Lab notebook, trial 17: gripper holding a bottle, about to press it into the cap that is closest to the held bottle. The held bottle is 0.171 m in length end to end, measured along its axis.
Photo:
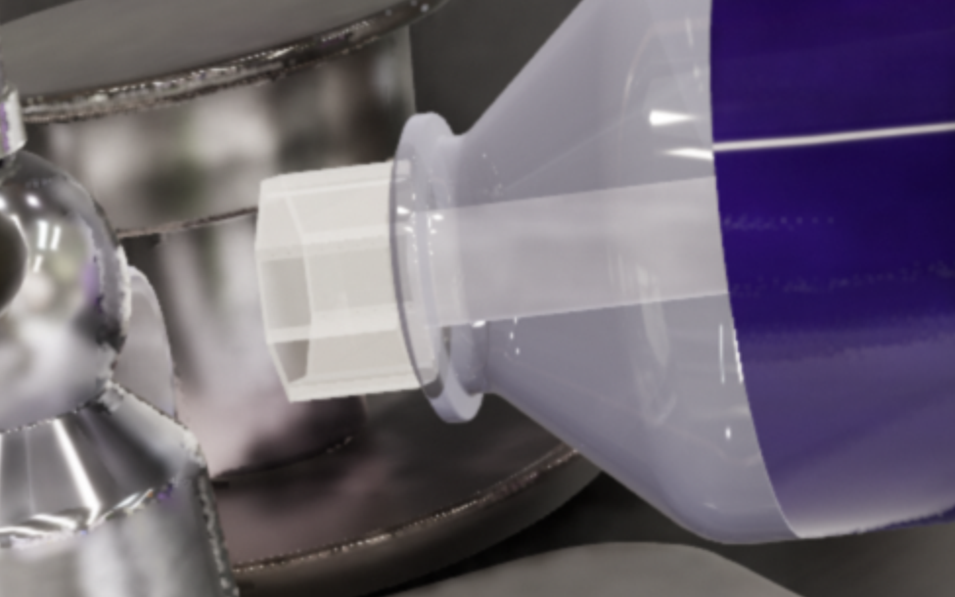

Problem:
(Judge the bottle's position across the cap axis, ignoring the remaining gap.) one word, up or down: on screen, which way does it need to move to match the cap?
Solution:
down

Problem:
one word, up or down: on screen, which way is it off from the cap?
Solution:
up

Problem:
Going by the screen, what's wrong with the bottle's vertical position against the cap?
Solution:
It's high

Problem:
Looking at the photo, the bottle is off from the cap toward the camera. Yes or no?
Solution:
No

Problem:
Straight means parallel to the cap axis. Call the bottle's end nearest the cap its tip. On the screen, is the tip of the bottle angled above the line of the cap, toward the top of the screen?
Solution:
No

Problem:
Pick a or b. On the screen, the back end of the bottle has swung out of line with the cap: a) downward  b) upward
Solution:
b

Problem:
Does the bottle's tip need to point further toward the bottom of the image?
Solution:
No
